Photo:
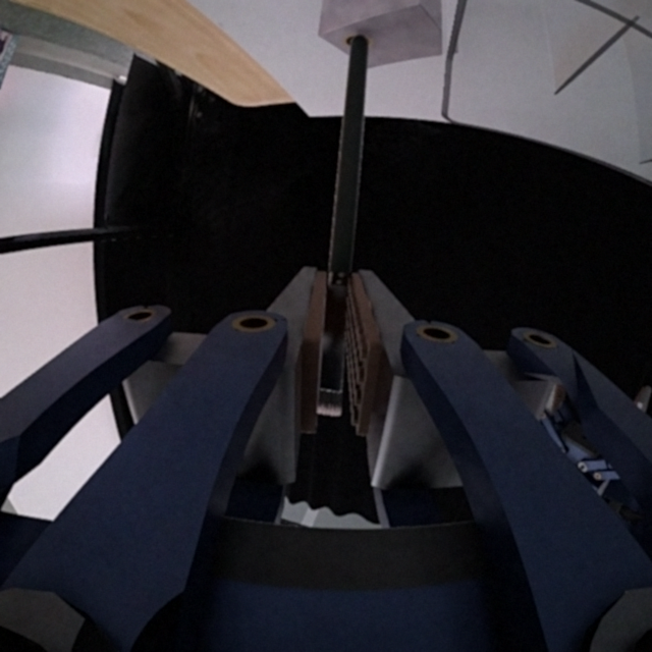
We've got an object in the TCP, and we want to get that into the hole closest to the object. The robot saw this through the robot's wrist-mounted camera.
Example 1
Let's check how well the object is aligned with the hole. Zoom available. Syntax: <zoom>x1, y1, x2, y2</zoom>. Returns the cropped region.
<zoom>310, 0, 420, 110</zoom>
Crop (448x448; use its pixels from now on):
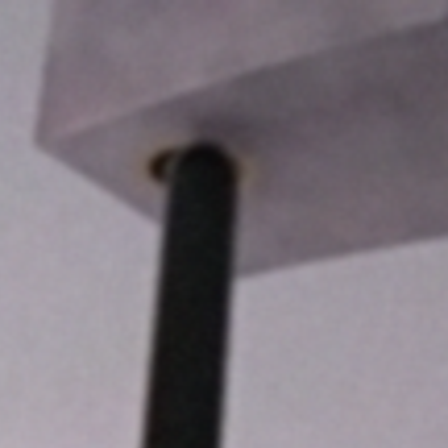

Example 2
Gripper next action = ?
Tilt the object's tail end 10° away from the camera, pivoting on its leading end. Shift the object 7 mm away from the camera. Then push it straight in.
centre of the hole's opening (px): (196, 171)
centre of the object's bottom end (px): (205, 145)
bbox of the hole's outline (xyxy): [147, 145, 245, 195]
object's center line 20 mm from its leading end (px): (195, 279)
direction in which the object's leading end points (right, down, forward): [0.09, -0.99, -0.12]
